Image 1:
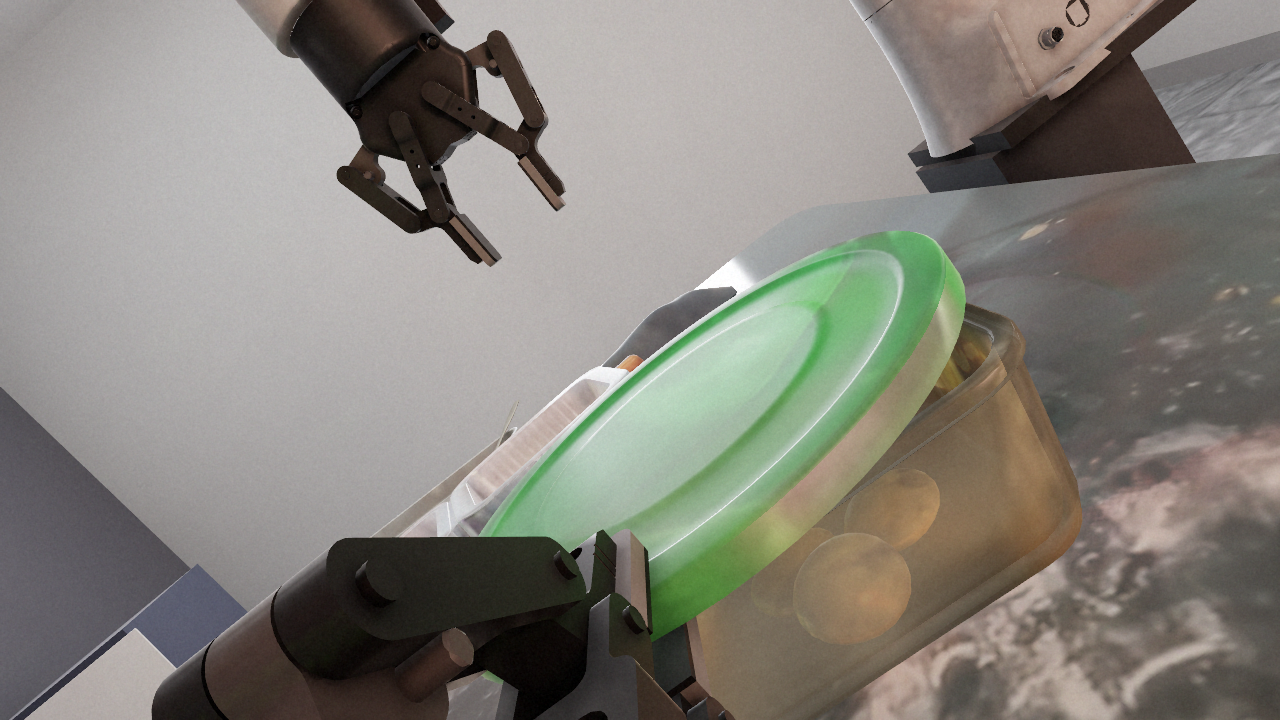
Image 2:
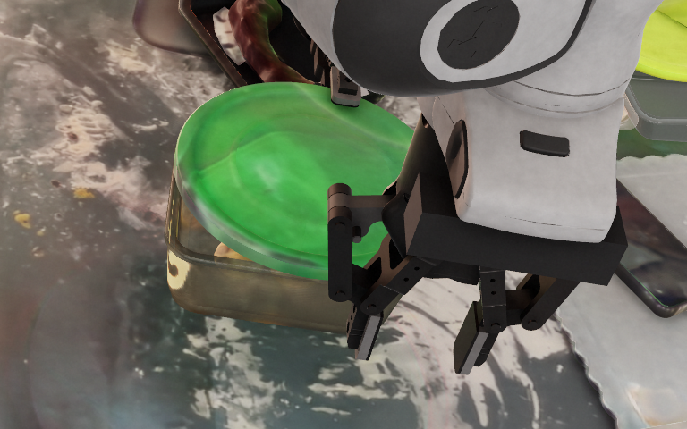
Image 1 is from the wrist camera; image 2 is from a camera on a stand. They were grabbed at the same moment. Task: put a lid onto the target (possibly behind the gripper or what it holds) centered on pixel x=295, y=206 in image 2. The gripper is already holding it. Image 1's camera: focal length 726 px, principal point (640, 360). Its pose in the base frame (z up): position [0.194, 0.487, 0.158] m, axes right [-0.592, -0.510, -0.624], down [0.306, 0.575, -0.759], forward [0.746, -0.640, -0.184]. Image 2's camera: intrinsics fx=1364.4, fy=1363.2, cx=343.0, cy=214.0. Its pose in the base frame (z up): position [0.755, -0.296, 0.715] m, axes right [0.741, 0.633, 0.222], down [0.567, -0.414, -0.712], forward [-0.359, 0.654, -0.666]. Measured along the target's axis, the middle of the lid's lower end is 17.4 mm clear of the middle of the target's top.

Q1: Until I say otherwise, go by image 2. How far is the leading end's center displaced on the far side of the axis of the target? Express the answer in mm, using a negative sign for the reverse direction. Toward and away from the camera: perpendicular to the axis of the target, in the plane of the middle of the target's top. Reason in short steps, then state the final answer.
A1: Image 2: leading end at (311, 179), target at (295, 206)
Image 1: leading end at (690, 436), target at (735, 447)
Let g be the gap along the axis, d the offset away from image 2's camera, and s the offset to the right in image 2
s ≈ 6.1 mm
In image 2 it looks 21.8 mm out along the axis: 0.74 g + 0.67 d = 21.8
In image 1 it looks 12.5 mm out along the axis: 0.94 g - 0.34 d + 0.1 s = 12.5
Solving: g = 17.4 mm, d = 13.3 mm
Answer: +13.3
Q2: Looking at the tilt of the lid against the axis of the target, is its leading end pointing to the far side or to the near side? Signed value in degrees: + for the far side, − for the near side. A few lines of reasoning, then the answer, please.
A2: If it were straight, the lid would be seen about 49° from end-on
It's seen about 50° from end-on
Its tail end leans 50 - 49 = 1° to the far side, so its leading end points to the near side
Answer: -1
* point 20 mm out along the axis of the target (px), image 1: (701, 405)
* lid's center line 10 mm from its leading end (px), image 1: (672, 414)
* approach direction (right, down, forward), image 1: [0.62, 0.76, 0.18]
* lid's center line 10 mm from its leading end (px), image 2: (314, 169)
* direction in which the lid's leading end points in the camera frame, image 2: [-0.22, 0.72, 0.66]
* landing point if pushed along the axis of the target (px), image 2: (306, 197)
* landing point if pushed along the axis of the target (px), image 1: (721, 473)
